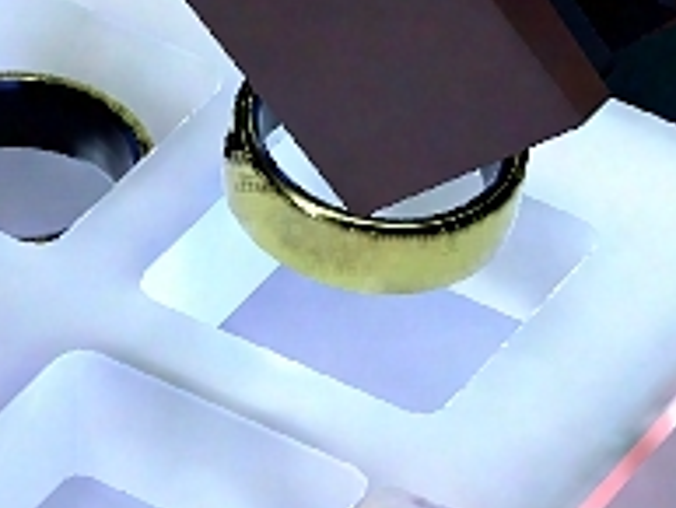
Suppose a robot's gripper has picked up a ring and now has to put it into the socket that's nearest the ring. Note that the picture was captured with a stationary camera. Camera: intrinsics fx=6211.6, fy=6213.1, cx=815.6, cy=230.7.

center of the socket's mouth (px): (372, 259)
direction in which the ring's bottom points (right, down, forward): [-0.20, 0.71, 0.68]
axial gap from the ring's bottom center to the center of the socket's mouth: 7.1 mm
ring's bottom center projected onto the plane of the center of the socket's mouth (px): (363, 263)
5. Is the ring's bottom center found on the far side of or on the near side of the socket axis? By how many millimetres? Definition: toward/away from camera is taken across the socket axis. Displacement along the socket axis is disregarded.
near side, 0.5 mm
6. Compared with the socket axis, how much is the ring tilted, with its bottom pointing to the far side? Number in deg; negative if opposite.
4
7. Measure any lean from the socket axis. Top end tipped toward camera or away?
toward
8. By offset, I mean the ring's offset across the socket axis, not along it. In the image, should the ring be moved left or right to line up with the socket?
Right
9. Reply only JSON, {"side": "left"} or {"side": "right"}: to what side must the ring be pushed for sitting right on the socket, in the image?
{"side": "right"}
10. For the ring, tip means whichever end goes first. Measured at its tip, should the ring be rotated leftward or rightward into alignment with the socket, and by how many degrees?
Rightward, 6°
